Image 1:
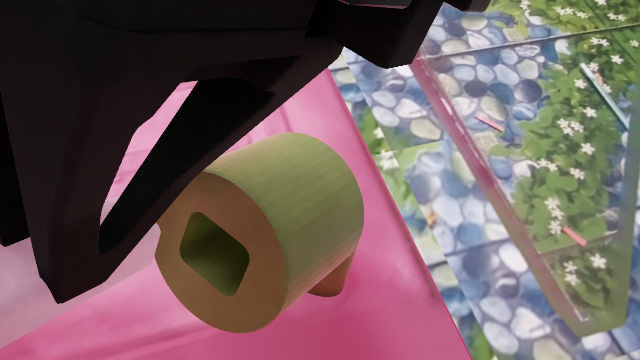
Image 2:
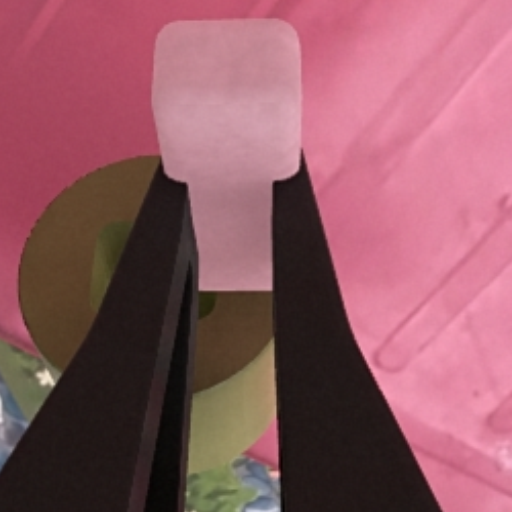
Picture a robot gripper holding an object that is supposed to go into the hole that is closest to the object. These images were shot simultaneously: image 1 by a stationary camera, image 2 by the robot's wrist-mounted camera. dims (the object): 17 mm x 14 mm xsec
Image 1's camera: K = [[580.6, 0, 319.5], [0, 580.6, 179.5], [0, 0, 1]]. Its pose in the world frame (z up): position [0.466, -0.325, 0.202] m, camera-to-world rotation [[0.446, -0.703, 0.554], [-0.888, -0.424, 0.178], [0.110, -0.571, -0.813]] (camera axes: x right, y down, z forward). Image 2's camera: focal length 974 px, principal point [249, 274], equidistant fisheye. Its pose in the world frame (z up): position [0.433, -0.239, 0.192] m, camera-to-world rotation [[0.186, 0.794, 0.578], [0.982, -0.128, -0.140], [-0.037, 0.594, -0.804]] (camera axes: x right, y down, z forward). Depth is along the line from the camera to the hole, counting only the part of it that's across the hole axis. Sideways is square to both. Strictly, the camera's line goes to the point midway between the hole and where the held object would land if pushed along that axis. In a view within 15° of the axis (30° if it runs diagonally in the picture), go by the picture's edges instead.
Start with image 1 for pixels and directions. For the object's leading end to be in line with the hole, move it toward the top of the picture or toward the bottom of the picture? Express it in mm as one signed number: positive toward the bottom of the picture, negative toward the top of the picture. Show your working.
Leading end at [137, 228], hole at [213, 254]
Gap along the axis ≈ 14.8 mm
Pushed straight in, it lands at [178, 209]
Its miss has a component of 55.8 px toward the top of the picture
Scale that way ≈ 3.6 px/mm
Offset = 55.8 / 3.6 = 15.5 mm
So: 15.5
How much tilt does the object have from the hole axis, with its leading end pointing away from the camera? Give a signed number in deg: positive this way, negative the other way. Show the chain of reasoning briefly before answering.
Leading end at [137, 228]
30 mm back along its center line: [35, 277]
If it were straight, that would be at [32, 278]
The difference has a component of 2.5 px nearer to the camera
At about 2.4 px/mm, that's 2.5 / 2.4 = 1.0 mm
Its rear end leans asin(1.0 / 30) = 2° that way, so its leading end points further from the camera
So: 2
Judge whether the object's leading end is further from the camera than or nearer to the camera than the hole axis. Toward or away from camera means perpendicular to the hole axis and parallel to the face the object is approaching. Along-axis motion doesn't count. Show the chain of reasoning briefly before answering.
Image 1: leading end at [137, 228], hole at [213, 254]
Image 2: leading end at [240, 256], hole at [155, 269]
Let g be the gap along the axis, d the offset away from image 1's camera, and s the offset downward in image 1
s ≈ -15.5 mm
In image 1 it looks 13.0 mm out along the axis: 0.74 g + 0.67 d + 0.04 s = 13.0
In image 2 it looks 13.5 mm across the axis (right is positive): 0.72 d - 0.69 s = 13.5
Solving: g = 14.9 mm, d = 3.9 mm
So: further
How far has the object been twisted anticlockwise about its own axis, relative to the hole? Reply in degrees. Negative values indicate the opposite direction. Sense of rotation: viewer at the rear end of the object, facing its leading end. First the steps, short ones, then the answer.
Across its leading end, its midline runs from [115, 212] to [160, 245]
Matched to the hole, that would run from [116, 211] to [160, 246]
So it's rolled about 2° anticlockwise
So: 2
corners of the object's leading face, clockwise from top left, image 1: [120, 192], [166, 226], [154, 264], [111, 231]
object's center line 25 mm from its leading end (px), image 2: [234, 172]
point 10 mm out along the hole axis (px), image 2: [149, 241]
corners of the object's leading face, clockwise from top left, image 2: [190, 220], [290, 218], [292, 293], [188, 294]
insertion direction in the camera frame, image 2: [0.00, 0.46, 0.89]
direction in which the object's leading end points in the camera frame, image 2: [0.03, 0.43, 0.90]
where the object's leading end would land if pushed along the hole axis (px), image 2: [241, 297]
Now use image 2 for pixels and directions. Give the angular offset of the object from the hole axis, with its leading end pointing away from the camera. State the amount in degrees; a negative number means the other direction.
1
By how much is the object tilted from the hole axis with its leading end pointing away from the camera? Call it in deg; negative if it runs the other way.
1
